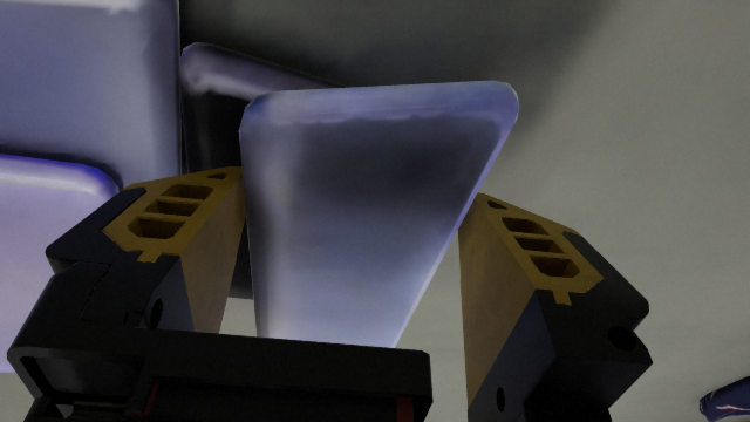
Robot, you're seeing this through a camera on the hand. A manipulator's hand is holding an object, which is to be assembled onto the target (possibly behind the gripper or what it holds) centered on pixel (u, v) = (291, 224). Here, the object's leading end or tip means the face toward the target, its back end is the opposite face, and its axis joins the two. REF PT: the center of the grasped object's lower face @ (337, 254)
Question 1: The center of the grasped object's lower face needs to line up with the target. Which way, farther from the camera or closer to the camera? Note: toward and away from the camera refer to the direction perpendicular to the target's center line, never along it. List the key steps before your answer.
Leading end at (337, 254), target at (291, 224)
Gap along the axis ≈ 19.0 mm
Pushed straight on, it lands at (332, 214)
Its miss has a component of 5.7 px closer to the camera
Scale that way ≈ 1.49 px/mm
Offset = 5.7 / 1.49 = 3.8 mm
So: farther
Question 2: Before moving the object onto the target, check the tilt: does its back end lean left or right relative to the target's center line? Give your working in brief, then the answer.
Leading end at (337, 254)
10 mm back along its center line: (335, 277)
If it were straight, that would be at (340, 277)
The difference has a component of 4.7 px left
At about 2.75 px/mm, that's 4.7 / 2.75 = 1.7 mm
Its back end leans asin(1.7 / 10) = 10° that way, so its leading end points right
So: left
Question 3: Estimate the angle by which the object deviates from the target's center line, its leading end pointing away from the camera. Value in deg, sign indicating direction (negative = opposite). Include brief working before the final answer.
Leading end at (337, 254)
10 mm back along its center line: (335, 277)
If it were straight, that would be at (340, 277)
The difference has a component of 0.6 px closer to the camera
At about 1.38 px/mm, that's 0.6 / 1.38 = 0.4 mm
Its back end leans asin(0.4 / 10) = 2° that way, so its leading end points farther from the camera
So: 2
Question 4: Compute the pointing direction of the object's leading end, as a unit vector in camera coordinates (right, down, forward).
[0.03, -0.77, 0.64]
